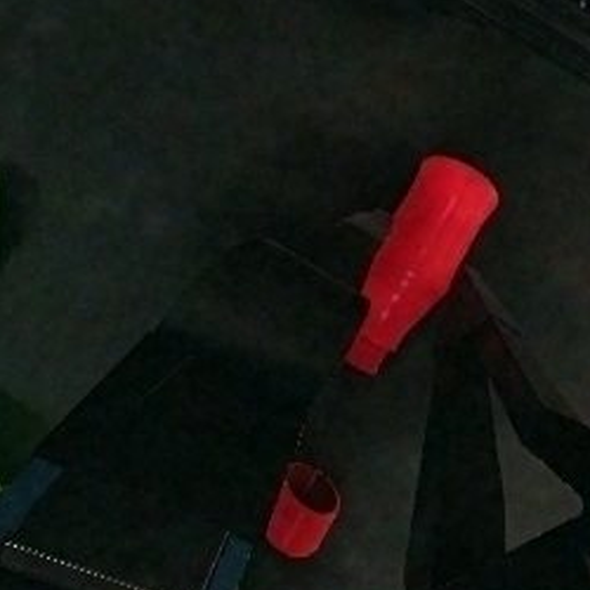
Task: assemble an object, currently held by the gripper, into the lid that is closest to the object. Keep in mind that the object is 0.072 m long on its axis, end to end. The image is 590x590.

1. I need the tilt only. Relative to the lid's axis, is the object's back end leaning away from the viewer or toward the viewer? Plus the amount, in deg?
1 degree away
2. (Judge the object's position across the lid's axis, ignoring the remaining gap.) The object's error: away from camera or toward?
Toward the camera.
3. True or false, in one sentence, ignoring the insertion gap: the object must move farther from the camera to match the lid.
True, it must move farther from the camera.
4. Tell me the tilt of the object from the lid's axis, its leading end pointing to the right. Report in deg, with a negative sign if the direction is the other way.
1
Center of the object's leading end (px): (354, 360)
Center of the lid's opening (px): (312, 487)
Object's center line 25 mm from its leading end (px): (395, 291)
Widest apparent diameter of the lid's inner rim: 58 px
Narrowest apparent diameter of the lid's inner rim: 34 px
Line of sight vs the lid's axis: 62 degrees
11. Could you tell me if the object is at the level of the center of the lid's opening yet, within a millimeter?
No
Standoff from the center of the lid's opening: 38.1 mm
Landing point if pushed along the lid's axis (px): (284, 475)
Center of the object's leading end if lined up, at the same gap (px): (379, 373)
